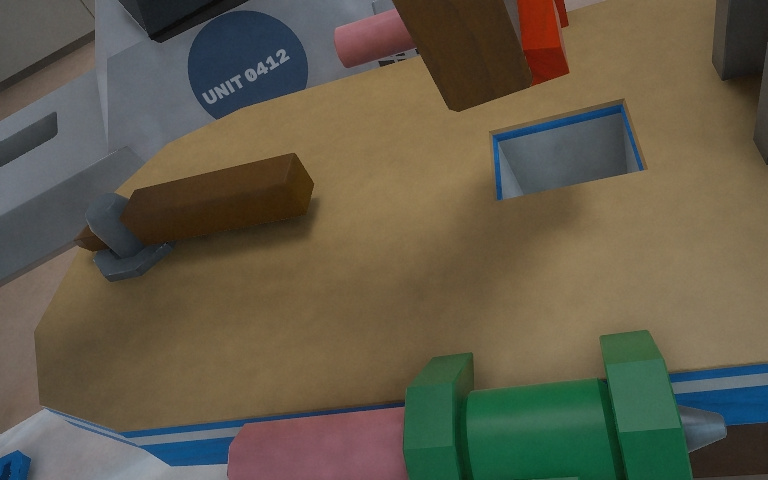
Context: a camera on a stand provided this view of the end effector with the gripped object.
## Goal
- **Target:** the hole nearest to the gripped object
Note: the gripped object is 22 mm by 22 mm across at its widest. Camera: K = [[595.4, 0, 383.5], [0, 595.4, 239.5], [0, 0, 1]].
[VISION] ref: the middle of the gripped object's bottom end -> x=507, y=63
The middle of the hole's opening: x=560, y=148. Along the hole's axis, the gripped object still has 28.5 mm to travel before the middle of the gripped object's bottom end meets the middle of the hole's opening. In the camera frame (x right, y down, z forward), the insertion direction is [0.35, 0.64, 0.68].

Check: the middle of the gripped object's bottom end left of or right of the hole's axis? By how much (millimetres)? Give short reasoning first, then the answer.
Leading end at x=507, y=63, hole at x=560, y=148
Gap along the axis ≈ 28.5 mm
Pushed straight in, it lands at x=534, y=170
Its miss has a component of 30.5 px left
Scale that way ≈ 4.61 px/mm
Offset = 30.5 / 4.61 = 6.6 mm
Final answer: 6.6 mm left
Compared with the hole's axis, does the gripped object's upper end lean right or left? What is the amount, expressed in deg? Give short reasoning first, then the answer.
Leading end at x=507, y=63
10 mm back along its center line: x=489, y=19
If it were straight, that would be at x=495, y=16
The difference has a component of 6.6 px left
At about 5.73 px/mm, that's 6.6 / 5.73 = 1.2 mm
Its upper end leans asin(1.2 / 10) = 7° that way, so its leading end points right
Final answer: 7° left
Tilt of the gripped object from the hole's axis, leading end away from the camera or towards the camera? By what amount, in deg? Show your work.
If it were straight, the gripped object would be seen about 58° from end-on
It's seen about 57° from end-on
Its upper end leans 58 - 57 = 1° towards the camera, so its leading end points away from the camera
Final answer: 1° away
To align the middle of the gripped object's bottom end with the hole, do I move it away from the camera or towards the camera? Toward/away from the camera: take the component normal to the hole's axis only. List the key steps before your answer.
Leading end at x=507, y=63, hole at x=560, y=148
Gap along the axis ≈ 28.5 mm
Pushed straight in, it lands at x=534, y=170
Its miss has a component of 14.7 px towards the camera
Scale that way ≈ 2.93 px/mm
Offset = 14.7 / 2.93 = 5.0 mm
Final answer: Away
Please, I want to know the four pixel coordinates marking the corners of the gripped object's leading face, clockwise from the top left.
x=455, y=52, x=558, y=12, x=570, y=76, x=454, y=117
